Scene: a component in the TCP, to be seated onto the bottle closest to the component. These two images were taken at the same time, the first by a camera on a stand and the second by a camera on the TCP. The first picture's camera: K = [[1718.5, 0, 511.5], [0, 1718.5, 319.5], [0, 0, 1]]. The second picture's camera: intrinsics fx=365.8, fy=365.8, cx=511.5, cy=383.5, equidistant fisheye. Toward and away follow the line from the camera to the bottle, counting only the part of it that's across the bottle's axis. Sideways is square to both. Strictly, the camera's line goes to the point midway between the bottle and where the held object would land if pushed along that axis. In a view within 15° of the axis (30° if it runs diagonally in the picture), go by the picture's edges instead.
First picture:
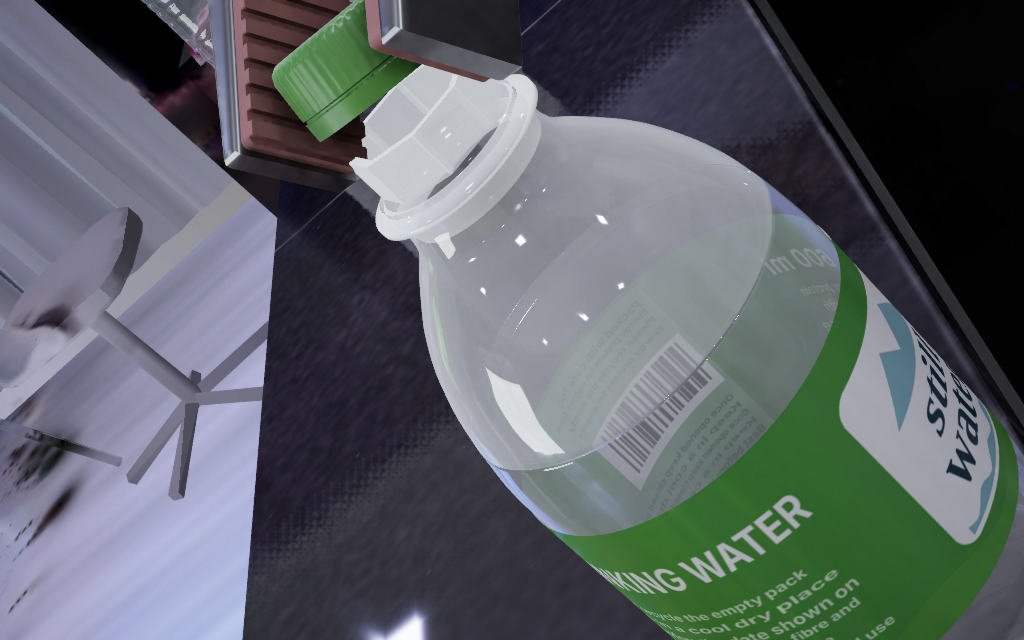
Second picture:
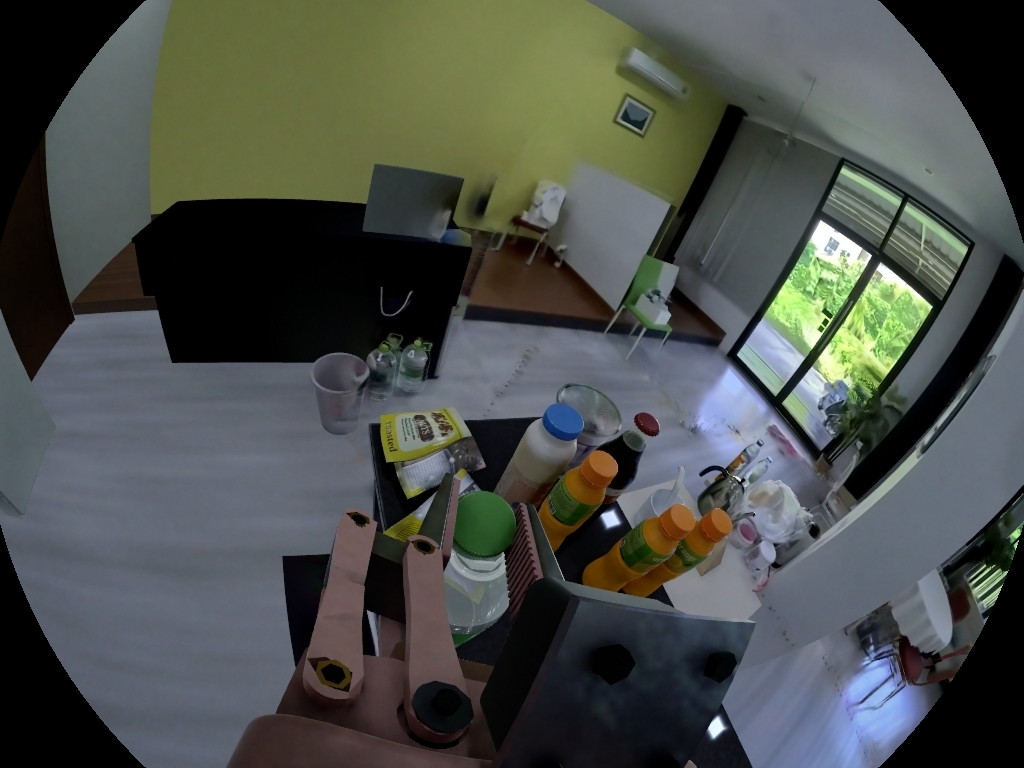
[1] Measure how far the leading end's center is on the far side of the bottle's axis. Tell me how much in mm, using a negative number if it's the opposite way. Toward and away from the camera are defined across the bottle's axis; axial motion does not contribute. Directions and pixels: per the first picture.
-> -5.7
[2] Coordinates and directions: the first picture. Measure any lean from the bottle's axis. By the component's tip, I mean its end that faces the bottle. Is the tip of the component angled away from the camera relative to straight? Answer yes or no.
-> no
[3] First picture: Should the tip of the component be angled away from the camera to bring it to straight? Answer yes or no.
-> yes
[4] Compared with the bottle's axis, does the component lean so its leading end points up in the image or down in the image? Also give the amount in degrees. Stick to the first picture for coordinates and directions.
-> 7° down
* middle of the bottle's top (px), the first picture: x=404, y=107
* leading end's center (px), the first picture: x=400, y=76
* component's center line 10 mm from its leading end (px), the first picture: x=354, y=19
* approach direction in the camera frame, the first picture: [0.66, 0.62, 0.41]
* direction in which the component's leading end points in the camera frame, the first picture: [0.62, 0.76, 0.19]
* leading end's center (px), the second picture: x=476, y=527
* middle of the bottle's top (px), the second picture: x=485, y=541
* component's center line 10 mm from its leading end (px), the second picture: x=483, y=523
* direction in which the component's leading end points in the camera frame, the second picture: [-0.34, 0.52, 0.78]
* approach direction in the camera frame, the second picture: [-0.32, 0.73, 0.61]
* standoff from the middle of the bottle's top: 5.3 mm
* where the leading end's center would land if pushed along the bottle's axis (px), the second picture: x=474, y=533
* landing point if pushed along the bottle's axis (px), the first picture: x=426, y=101
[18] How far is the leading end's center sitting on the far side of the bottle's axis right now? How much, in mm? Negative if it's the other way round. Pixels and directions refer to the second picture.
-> 0.5
